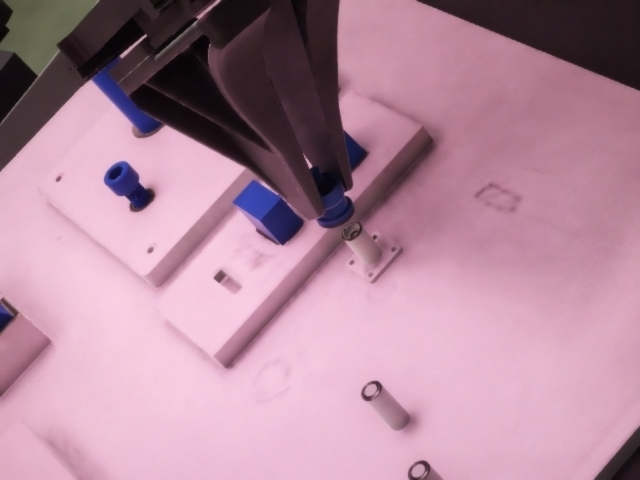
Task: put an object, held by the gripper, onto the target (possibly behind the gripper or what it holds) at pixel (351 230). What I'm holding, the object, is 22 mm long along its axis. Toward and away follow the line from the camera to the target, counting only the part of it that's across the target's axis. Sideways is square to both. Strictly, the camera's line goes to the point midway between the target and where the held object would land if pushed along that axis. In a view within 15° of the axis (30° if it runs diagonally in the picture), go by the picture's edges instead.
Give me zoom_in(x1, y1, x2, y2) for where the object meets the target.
zoom_in(270, 150, 390, 270)
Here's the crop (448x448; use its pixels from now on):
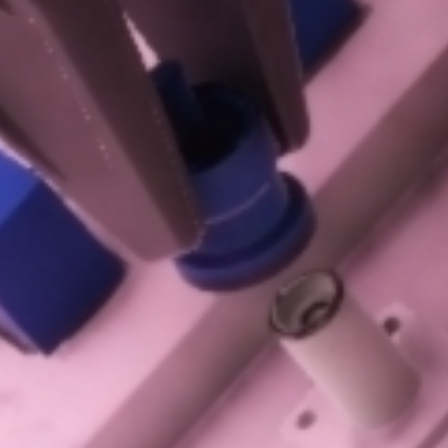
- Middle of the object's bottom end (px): (248, 243)
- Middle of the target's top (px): (303, 302)
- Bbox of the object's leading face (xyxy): [177, 190, 319, 296]
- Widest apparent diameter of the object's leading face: 152 px
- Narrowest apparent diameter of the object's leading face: 91 px
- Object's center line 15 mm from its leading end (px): (190, 127)
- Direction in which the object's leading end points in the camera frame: [0.36, 0.71, 0.61]
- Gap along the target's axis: 10 mm
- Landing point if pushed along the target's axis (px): (300, 303)

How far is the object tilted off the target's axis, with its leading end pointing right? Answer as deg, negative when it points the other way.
-11

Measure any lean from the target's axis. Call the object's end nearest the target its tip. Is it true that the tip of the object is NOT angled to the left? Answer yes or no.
no
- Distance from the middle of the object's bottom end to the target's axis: 0 mm
